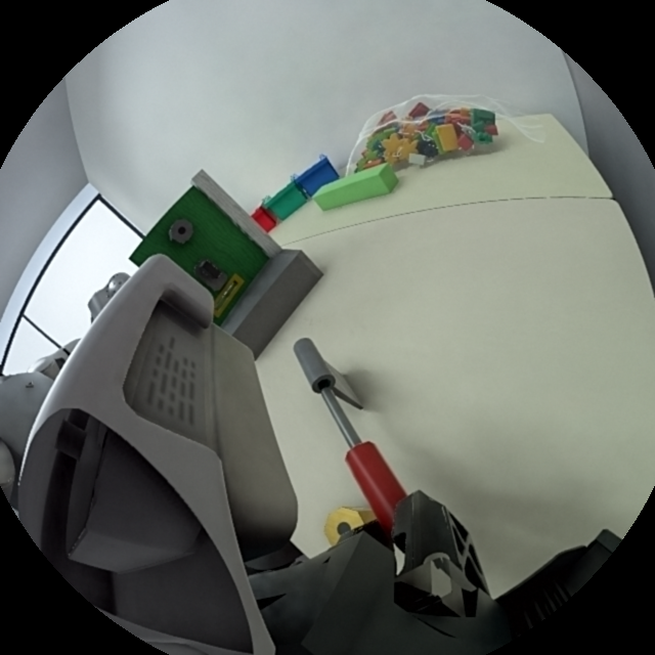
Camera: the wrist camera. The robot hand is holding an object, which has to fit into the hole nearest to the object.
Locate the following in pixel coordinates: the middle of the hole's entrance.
[323, 384]

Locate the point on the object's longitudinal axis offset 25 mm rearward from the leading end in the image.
[340, 417]

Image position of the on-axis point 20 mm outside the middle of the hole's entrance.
[336, 406]

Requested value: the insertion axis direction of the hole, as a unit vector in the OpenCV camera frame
[-0.37, -0.48, 0.80]

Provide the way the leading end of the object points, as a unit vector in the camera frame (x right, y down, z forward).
[-0.37, -0.48, 0.80]

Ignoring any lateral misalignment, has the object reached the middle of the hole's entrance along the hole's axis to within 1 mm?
yes

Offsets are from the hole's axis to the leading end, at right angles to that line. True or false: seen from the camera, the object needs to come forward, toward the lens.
True

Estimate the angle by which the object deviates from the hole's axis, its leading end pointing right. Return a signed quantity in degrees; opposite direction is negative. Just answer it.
0
